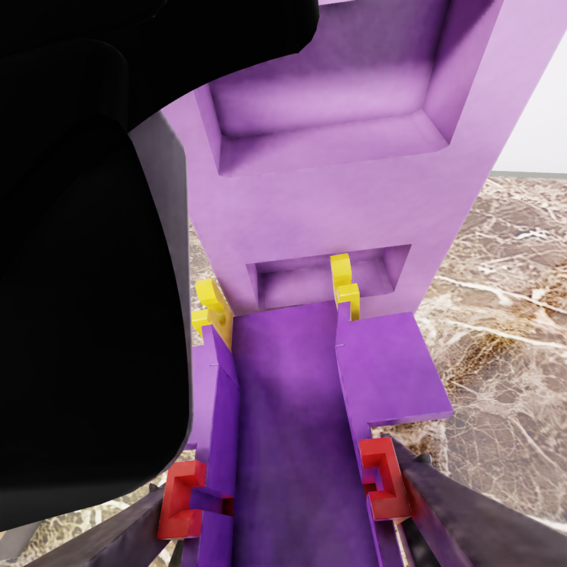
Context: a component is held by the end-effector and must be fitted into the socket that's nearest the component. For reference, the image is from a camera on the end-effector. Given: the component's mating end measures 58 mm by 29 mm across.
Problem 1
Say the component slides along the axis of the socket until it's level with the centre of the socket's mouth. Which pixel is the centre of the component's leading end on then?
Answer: (277,284)
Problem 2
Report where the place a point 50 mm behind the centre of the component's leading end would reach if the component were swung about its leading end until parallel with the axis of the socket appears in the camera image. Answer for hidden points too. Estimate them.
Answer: (289,423)
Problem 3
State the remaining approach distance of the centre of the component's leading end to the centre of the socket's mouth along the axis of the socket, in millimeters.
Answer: 3 mm
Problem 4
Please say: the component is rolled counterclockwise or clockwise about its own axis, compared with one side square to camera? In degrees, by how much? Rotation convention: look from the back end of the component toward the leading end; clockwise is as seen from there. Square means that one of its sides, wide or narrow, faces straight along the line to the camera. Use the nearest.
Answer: counterclockwise, 10°
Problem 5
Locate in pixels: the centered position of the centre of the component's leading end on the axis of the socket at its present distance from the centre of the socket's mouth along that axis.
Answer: (328,287)
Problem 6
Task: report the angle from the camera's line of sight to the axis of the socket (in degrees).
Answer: 55°
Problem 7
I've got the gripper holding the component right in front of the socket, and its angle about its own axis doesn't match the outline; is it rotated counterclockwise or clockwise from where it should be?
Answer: It's rotated 6° counterclockwise from where it should be.
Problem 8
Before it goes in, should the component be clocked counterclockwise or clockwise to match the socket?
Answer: clockwise
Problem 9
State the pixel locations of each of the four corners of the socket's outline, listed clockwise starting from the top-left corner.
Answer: (245,264), (412,243), (393,293), (258,309)
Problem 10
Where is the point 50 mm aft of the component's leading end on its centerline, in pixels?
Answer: (286,418)
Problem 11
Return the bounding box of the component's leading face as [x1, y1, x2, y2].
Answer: [196, 252, 350, 321]
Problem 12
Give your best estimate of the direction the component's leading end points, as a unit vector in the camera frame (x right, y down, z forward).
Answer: [-0.06, -0.75, 0.66]
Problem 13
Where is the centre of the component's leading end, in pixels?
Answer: (277,291)
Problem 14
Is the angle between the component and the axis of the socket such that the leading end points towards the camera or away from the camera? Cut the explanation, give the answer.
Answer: away
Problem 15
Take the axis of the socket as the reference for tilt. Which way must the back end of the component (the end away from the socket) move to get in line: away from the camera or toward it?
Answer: Away from the camera
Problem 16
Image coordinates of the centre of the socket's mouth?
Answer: (326,280)
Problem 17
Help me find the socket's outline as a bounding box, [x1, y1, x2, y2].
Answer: [245, 243, 412, 309]
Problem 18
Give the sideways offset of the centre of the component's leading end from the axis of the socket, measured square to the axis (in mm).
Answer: 21 mm
